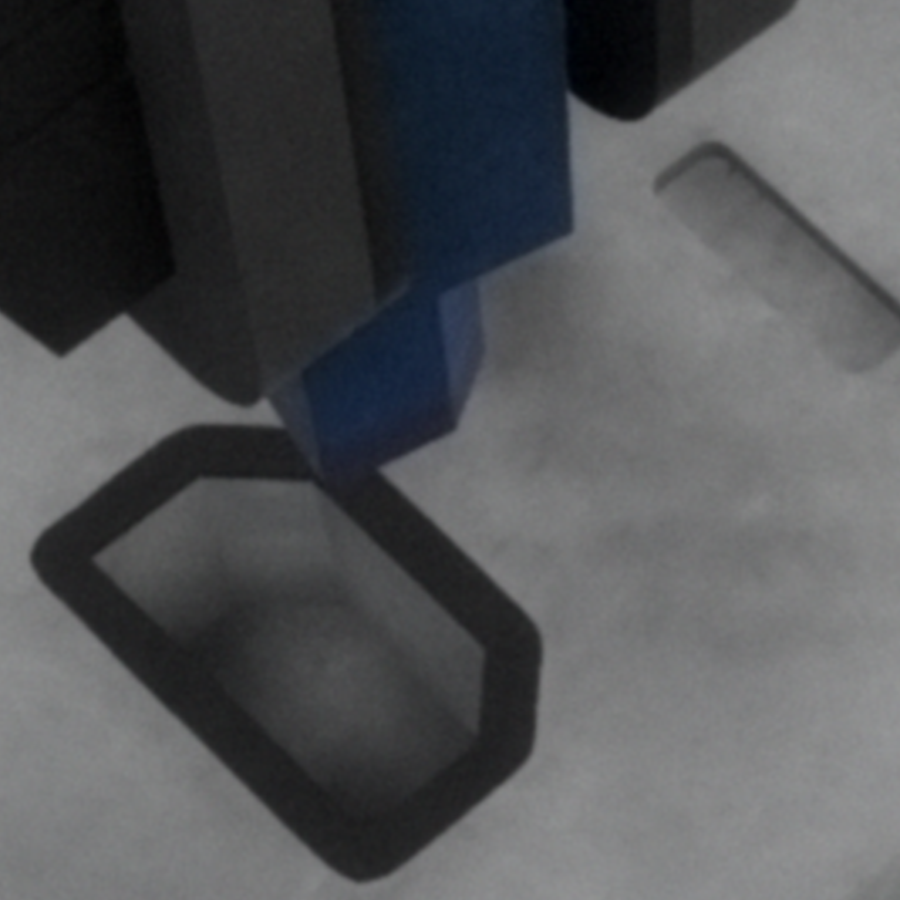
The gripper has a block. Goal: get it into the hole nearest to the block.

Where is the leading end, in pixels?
(314, 287)
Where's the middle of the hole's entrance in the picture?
(310, 623)
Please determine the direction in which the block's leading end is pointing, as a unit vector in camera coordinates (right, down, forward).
[0.01, 0.44, 0.90]
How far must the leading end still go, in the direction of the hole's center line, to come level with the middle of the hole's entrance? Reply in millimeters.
27.5 mm
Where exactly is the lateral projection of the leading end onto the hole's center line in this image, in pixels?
(211, 266)
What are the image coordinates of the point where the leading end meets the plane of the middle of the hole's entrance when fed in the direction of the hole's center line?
(401, 643)
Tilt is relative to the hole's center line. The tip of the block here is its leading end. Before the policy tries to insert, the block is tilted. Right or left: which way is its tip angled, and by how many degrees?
Left, 3 degrees
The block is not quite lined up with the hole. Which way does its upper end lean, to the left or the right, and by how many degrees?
To the right, 3°
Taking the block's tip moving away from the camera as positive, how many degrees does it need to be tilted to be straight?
2°
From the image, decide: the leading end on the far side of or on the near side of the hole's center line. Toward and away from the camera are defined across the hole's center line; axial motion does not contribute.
near side
